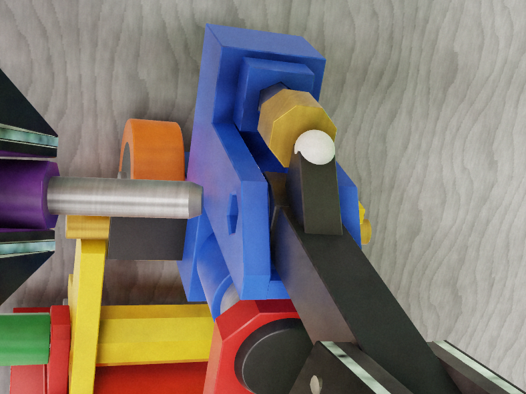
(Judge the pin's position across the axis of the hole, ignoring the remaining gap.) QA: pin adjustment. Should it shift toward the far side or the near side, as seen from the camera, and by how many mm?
Near side, 2 mm

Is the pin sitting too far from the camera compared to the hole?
Yes

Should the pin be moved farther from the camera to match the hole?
No

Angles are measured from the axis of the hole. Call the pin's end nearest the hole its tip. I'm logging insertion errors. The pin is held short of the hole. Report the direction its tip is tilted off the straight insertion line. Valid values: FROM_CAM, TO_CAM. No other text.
TO_CAM

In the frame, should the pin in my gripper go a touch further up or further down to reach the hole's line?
down

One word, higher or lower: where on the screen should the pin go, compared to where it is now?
lower

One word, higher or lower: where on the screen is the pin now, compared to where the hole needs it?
higher
